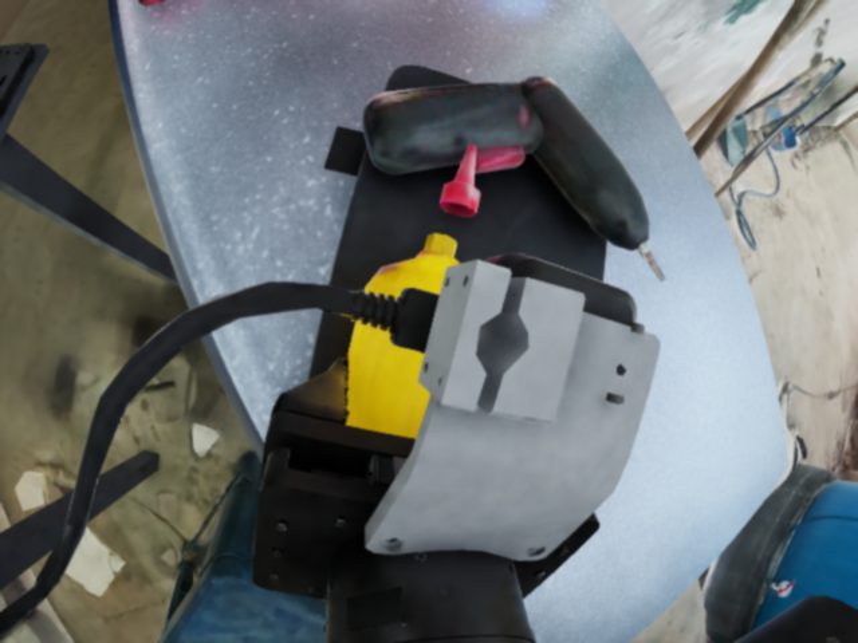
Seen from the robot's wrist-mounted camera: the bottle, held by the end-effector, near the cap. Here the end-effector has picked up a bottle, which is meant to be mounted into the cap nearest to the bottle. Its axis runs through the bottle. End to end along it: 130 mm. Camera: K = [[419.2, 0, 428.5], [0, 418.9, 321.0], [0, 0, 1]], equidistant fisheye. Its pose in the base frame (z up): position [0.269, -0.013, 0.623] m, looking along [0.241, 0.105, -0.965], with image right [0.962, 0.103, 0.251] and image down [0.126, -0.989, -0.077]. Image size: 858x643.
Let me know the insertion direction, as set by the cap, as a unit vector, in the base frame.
[0.14, 0.99, 0.08]
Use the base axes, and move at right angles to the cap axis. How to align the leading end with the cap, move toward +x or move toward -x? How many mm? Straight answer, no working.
4.2 mm +x
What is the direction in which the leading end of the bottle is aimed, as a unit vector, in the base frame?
[0.16, 0.99, -0.07]
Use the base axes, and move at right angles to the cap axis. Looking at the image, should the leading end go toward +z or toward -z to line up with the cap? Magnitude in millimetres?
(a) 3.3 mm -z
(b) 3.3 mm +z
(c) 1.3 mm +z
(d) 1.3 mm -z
a
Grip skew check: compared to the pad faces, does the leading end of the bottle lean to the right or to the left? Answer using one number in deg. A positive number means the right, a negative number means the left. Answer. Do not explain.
2
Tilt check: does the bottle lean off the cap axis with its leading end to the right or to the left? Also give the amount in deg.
1 degree left
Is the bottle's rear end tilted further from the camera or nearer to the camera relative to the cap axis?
Nearer
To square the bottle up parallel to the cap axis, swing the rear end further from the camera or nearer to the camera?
Further
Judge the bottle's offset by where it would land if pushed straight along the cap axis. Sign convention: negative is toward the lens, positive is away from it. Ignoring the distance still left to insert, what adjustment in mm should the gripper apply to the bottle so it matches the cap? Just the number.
4.1
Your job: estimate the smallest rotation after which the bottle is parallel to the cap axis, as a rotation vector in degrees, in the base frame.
[8, -1, 1]
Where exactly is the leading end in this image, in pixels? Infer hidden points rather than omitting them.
(442, 240)
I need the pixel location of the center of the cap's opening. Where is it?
(457, 209)
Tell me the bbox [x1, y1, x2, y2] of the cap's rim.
[441, 202, 473, 215]
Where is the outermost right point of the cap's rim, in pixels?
(473, 213)
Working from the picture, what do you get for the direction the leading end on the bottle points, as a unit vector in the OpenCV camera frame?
[0.24, -0.95, 0.20]
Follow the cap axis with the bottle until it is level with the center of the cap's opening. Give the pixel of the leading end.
(451, 205)
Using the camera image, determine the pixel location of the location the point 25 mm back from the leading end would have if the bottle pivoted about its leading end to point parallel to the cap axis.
(429, 288)
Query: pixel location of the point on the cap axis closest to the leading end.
(448, 244)
